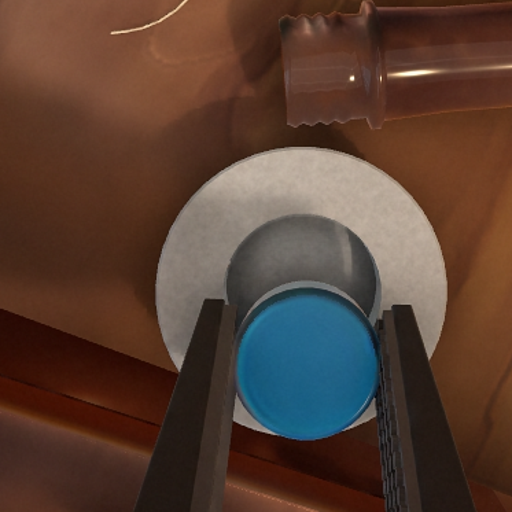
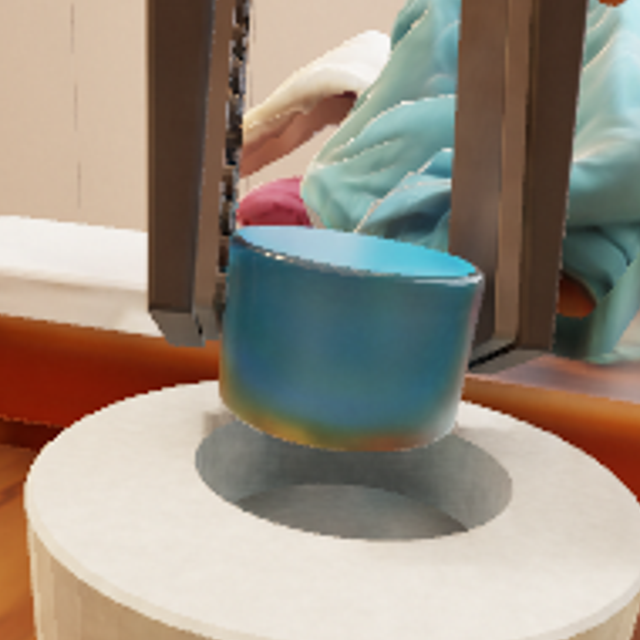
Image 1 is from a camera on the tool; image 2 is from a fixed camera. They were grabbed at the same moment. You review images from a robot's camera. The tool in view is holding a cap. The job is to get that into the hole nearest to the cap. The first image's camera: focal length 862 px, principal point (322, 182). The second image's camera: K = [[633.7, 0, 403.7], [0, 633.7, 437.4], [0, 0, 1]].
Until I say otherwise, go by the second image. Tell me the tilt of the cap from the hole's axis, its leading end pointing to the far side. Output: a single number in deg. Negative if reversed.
3
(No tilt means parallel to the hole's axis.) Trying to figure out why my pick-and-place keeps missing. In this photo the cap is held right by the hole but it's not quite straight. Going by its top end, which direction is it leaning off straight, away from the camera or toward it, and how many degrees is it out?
Toward the camera, 3°
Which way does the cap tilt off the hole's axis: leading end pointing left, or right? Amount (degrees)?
Left, 1°
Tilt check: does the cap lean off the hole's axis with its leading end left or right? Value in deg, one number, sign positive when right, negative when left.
-1
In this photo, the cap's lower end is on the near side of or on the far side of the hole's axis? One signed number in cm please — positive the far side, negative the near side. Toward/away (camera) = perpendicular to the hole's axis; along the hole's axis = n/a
1.25
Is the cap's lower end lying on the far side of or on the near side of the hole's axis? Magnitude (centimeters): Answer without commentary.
Far side, 1.25 cm
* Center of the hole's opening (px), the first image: (302, 292)
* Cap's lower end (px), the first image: (305, 349)
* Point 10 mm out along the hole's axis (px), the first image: (303, 299)
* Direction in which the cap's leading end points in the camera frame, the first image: [-0.03, 0.04, 1.00]
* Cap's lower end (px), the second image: (339, 401)
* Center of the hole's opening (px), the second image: (358, 460)
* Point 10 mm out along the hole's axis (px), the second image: (367, 381)
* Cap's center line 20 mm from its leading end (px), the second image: (359, 253)
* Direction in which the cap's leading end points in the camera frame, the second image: [-0.16, 0.90, 0.40]
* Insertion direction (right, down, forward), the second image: [-0.13, 0.93, 0.35]
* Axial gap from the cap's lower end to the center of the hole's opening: 0.32 cm
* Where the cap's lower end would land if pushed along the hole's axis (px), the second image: (337, 423)
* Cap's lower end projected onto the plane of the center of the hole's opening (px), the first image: (305, 346)
